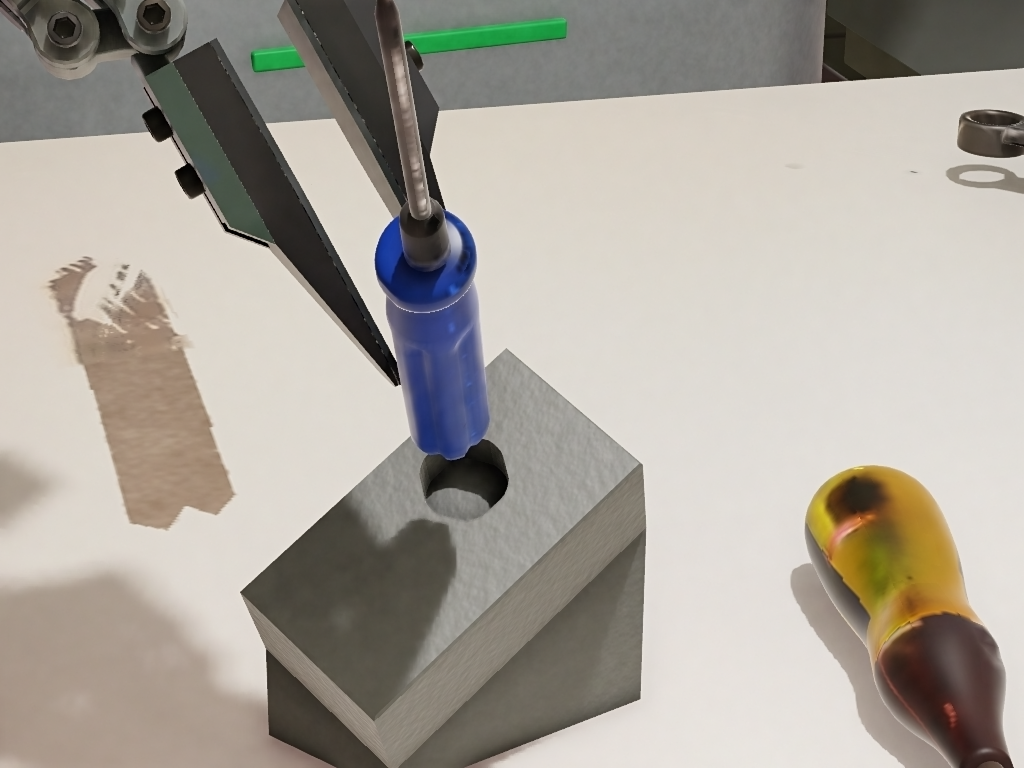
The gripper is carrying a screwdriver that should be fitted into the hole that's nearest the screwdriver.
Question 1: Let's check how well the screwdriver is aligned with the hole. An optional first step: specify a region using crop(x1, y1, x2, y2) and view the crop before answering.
crop(270, 240, 630, 600)
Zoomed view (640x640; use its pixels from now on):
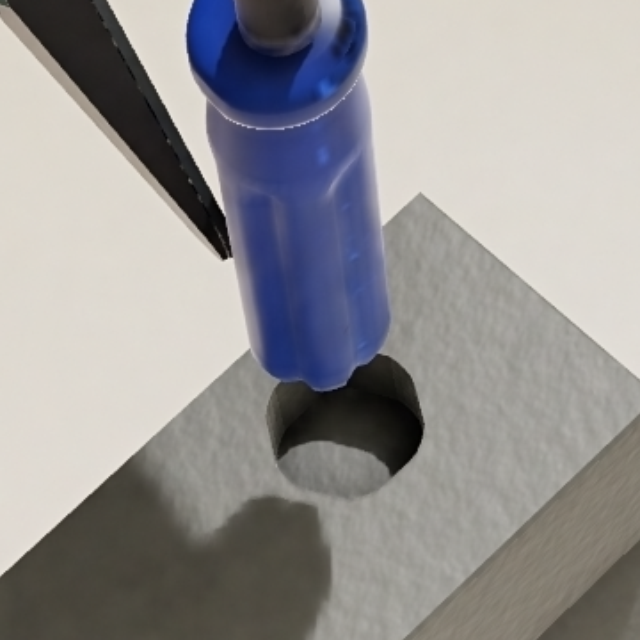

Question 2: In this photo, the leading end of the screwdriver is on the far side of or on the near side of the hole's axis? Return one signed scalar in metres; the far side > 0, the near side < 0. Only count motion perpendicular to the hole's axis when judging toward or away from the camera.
-0.0006

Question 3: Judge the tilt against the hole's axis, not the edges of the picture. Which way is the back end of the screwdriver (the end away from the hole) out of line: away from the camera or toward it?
Toward it

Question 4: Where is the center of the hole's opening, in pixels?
(344, 421)

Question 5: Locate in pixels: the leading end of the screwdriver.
(320, 339)

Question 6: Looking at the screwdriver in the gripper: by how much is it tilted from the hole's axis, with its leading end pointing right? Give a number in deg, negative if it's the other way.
-1

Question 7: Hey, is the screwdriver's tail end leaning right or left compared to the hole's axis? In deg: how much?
1° right

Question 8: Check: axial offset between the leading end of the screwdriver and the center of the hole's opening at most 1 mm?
No

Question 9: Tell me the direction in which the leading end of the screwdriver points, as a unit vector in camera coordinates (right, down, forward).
[0.04, 0.41, 0.91]

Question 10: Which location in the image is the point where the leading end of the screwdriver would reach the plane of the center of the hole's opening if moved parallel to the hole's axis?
(339, 427)

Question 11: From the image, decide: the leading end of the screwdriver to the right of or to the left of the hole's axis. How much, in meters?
0.0006 m left
